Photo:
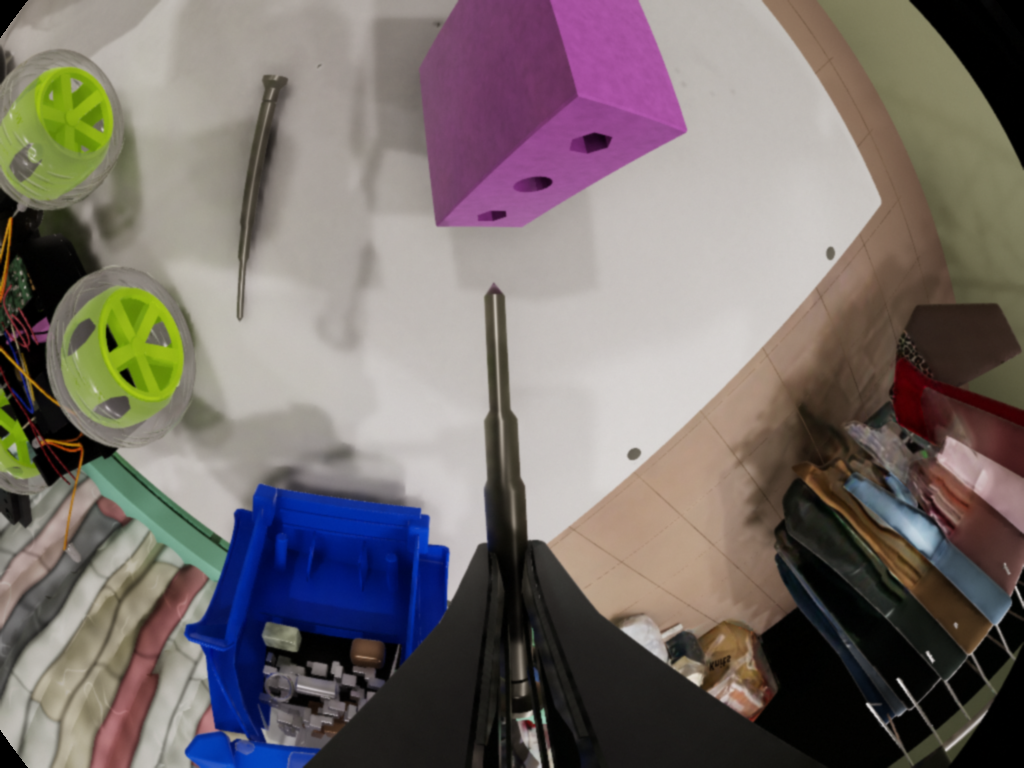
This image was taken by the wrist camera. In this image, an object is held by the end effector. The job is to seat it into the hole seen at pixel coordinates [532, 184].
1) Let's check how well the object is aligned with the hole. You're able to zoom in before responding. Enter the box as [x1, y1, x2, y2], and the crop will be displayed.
[340, 130, 670, 460]
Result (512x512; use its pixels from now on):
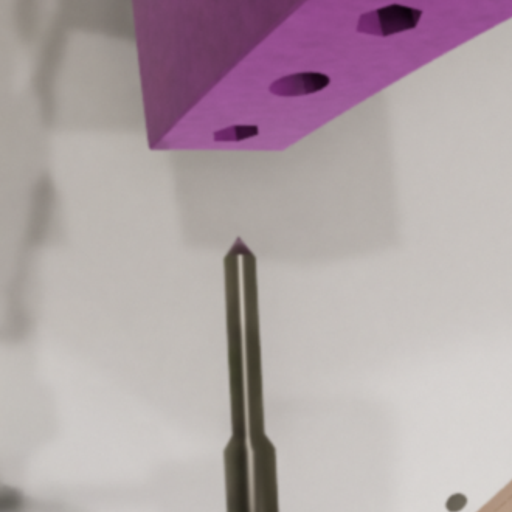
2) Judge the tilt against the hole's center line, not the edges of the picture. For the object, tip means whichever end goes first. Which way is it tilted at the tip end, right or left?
right
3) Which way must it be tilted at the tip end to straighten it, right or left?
left
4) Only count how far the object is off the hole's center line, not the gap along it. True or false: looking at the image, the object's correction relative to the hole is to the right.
True
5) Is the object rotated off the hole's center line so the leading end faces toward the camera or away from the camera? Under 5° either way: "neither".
neither
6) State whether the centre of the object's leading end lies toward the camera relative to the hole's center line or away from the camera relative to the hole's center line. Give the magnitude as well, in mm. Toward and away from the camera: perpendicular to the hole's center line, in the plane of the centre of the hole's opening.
away, 1.9 mm
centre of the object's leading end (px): [238, 236]
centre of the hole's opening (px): [299, 84]
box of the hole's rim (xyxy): [269, 72, 329, 96]
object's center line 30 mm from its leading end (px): [249, 453]
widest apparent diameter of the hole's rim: 61 px
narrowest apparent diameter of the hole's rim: 23 px
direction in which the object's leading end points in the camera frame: [-0.05, -1.00, -0.01]
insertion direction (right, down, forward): [-0.15, -0.99, -0.06]
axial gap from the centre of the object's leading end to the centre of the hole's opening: 20.2 mm
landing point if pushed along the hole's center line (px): [218, 102]
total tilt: 6°
